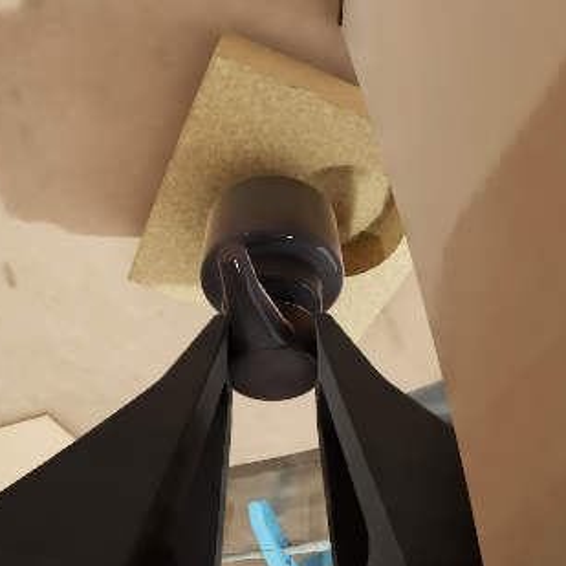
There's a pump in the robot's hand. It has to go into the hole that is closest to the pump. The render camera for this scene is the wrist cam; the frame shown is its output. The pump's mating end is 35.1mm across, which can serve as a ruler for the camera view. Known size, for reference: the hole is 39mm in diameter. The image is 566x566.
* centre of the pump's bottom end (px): (271,229)
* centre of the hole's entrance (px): (340,225)
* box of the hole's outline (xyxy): [272, 165, 407, 277]
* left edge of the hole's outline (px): (272,230)
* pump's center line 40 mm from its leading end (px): (272,343)
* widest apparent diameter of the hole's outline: 135 px
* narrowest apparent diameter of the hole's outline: 111 px
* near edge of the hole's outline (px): (338,165)
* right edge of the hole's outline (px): (407,219)
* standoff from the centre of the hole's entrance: 6.4 mm
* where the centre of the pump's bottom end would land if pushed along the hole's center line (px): (272,216)
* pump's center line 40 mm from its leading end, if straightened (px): (269,334)

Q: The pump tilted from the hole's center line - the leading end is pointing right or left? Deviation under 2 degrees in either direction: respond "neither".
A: neither

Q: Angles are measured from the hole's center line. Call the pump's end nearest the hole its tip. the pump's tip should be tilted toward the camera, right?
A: no

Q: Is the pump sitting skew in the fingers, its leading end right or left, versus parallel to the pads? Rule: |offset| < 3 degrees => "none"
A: none

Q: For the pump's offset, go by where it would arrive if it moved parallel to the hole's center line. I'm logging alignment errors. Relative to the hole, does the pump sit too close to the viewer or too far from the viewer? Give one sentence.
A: It sits too close to the viewer.

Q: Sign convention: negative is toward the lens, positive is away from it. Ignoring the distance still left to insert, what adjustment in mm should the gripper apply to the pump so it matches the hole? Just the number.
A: 4.7
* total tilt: 4.3 degrees
